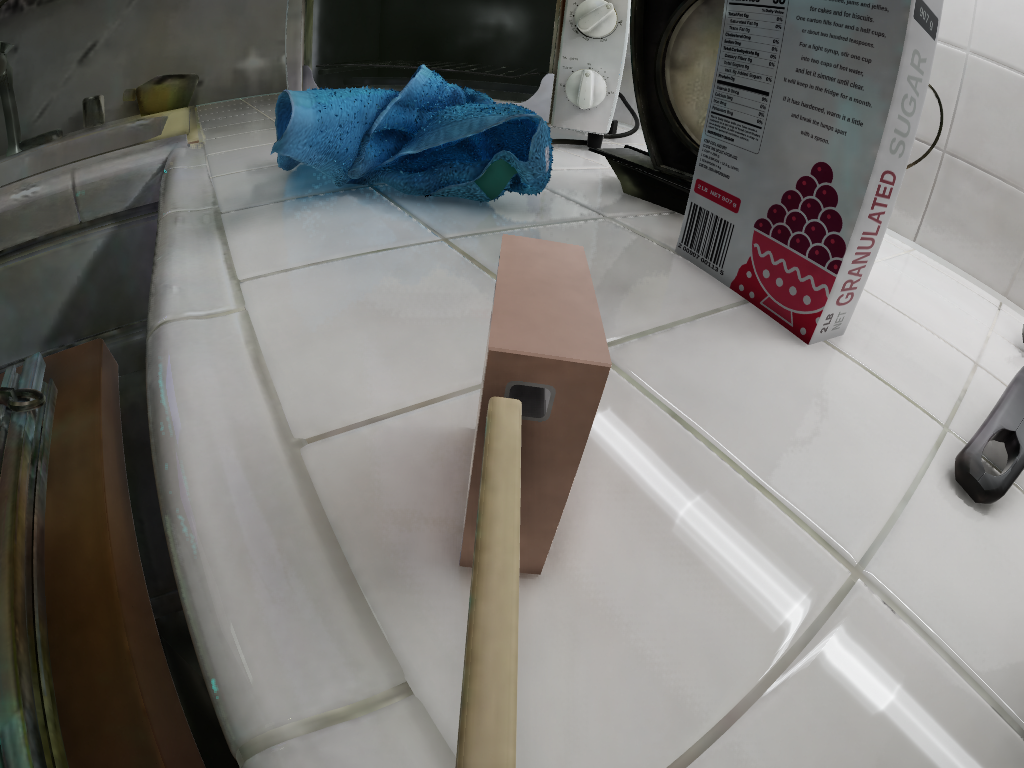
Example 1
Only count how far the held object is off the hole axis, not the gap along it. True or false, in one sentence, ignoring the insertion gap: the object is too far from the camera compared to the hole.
False, it is not too far from the camera.
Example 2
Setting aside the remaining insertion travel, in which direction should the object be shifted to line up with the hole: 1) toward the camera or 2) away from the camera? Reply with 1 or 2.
2
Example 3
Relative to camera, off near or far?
Near
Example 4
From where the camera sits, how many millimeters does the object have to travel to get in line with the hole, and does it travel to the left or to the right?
3 mm, to the right
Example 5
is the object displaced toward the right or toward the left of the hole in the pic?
toward the left
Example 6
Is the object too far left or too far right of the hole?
left
